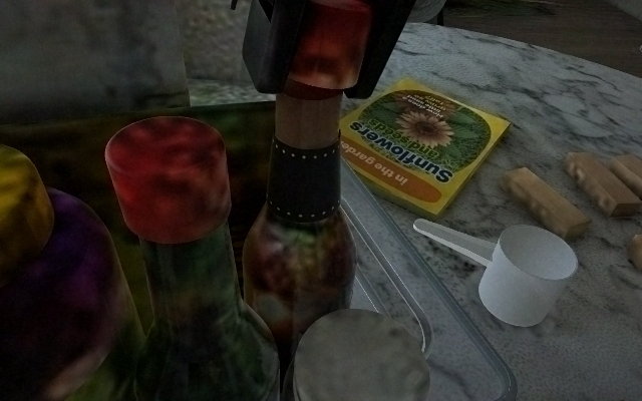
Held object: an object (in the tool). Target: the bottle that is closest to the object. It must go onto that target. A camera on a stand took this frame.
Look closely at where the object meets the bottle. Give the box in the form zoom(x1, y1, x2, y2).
zoom(210, 0, 380, 170)
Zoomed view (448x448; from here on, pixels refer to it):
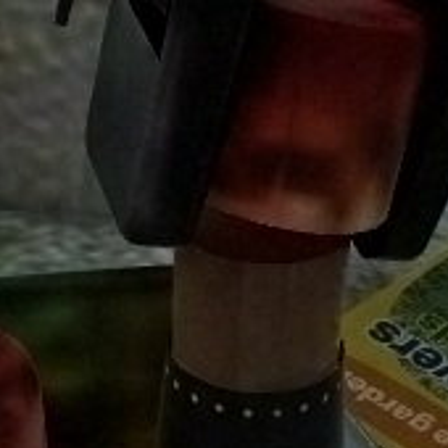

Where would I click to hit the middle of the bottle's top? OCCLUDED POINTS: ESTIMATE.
(262, 220)

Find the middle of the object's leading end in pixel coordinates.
(278, 186)

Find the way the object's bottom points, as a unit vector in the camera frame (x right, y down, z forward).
[-0.22, 0.80, 0.56]

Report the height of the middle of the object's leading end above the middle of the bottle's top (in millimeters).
5.6 mm

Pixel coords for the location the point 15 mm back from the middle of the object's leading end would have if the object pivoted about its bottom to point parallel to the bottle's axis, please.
(286, 51)

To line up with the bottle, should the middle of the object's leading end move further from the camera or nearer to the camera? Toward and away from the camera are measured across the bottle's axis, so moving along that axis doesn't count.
further

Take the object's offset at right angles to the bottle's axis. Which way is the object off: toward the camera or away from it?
Toward the camera, 2.8 mm.

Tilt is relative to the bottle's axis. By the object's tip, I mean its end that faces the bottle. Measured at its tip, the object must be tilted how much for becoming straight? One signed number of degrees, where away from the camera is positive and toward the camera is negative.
+5°

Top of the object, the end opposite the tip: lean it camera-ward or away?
Camera-ward

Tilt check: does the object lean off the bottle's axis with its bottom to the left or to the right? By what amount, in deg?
left, 9 degrees
